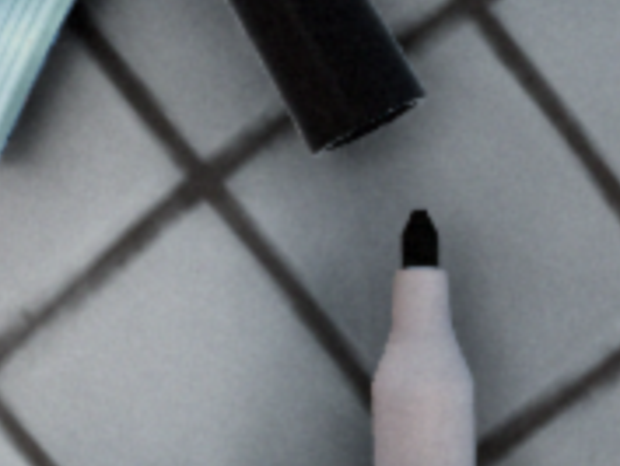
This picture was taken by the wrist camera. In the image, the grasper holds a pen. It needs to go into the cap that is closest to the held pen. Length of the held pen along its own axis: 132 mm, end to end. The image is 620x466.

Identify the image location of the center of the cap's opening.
[371, 126]
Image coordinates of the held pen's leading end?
[419, 209]
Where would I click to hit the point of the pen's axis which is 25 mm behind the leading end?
[423, 424]
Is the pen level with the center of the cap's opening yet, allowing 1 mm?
no
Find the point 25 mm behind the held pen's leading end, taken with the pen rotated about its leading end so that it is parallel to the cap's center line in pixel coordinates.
[520, 397]
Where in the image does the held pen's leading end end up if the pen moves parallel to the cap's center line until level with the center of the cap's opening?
[372, 126]
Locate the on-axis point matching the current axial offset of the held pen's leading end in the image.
[418, 210]
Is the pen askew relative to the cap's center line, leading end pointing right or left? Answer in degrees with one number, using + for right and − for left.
27
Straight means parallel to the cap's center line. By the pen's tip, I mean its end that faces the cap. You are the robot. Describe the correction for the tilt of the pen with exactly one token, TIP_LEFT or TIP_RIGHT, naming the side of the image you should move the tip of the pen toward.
TIP_LEFT
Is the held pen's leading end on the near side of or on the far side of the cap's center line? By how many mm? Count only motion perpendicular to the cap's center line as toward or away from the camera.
Hard to tell from this view: somewhere between 6 mm to the near side and 13 mm to the far side. A closer look or another angle would help.
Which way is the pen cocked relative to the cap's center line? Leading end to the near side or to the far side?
far side
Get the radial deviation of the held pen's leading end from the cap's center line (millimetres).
0 mm
